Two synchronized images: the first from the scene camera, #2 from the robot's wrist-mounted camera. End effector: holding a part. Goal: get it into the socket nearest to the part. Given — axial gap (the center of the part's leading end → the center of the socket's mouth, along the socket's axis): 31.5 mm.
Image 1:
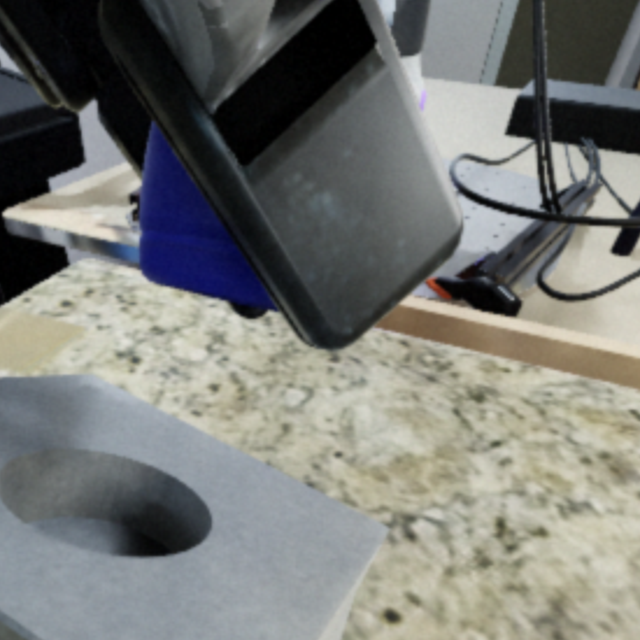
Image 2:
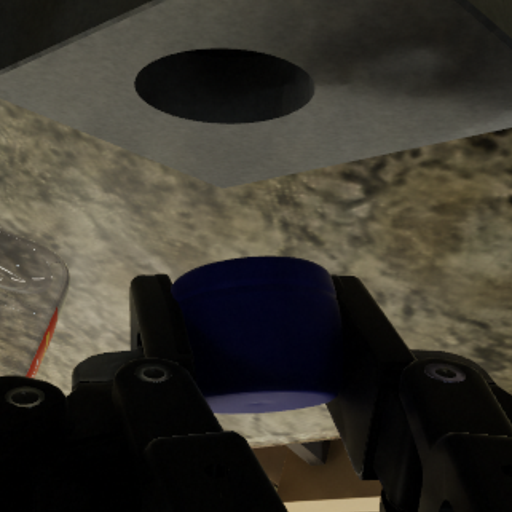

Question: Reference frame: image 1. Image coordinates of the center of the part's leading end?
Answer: (240, 302)
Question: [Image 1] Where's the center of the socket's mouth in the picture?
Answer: (112, 496)
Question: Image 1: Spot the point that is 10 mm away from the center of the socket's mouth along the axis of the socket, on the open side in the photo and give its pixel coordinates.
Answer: (126, 437)
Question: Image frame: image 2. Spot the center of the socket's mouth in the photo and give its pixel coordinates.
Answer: (223, 89)
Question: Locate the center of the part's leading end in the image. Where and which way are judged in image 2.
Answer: (248, 279)
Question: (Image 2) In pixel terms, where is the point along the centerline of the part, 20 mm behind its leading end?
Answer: (258, 385)
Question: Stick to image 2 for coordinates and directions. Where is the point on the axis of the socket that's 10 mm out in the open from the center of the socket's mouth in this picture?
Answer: (219, 142)
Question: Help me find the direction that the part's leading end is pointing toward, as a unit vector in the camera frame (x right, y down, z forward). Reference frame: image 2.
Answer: [-0.04, -0.95, 0.30]
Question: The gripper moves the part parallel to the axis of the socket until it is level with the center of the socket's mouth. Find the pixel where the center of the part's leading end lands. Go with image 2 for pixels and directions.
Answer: (257, 120)
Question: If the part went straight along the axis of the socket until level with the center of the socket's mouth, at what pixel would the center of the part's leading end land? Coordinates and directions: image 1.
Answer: (185, 486)
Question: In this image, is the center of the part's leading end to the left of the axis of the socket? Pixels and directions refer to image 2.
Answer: no
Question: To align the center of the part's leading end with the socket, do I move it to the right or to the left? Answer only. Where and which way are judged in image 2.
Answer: left
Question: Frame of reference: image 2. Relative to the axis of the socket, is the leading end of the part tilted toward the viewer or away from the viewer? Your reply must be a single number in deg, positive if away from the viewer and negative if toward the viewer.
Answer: 5
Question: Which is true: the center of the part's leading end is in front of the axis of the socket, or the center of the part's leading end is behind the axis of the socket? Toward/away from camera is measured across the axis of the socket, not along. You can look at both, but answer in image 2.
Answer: behind
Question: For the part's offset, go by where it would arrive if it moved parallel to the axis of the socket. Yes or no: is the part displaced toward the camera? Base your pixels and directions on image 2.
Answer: No
